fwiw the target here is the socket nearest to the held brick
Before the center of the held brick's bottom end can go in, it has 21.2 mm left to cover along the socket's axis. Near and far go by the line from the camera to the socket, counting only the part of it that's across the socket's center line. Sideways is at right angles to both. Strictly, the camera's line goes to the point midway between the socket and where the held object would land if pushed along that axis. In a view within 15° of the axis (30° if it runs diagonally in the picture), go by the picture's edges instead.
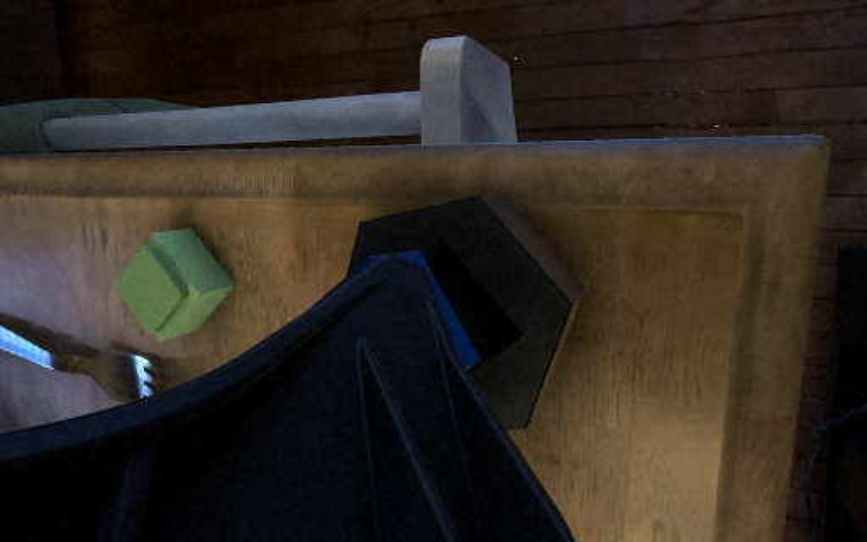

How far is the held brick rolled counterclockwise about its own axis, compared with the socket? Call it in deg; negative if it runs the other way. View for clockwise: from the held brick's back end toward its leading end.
-7
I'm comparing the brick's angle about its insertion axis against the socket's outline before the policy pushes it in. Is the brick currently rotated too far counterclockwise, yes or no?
No.
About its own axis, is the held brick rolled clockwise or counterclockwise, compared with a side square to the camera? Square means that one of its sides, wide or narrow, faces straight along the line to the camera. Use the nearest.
Counterclockwise
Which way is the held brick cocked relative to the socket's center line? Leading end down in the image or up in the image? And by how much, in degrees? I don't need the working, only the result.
Down, 8°
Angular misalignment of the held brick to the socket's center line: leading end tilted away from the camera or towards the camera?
Towards
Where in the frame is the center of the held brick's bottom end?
(407, 332)
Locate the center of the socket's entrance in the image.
(439, 322)
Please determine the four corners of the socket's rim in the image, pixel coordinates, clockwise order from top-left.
(364, 311), (442, 237), (523, 334), (436, 402)
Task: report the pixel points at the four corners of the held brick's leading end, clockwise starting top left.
(345, 309), (420, 249), (481, 360), (396, 410)
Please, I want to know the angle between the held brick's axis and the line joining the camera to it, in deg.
39°
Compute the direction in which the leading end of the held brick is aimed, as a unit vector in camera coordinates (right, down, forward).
[0.56, -0.10, 0.82]
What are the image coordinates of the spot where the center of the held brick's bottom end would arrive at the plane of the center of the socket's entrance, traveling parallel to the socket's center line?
(437, 314)
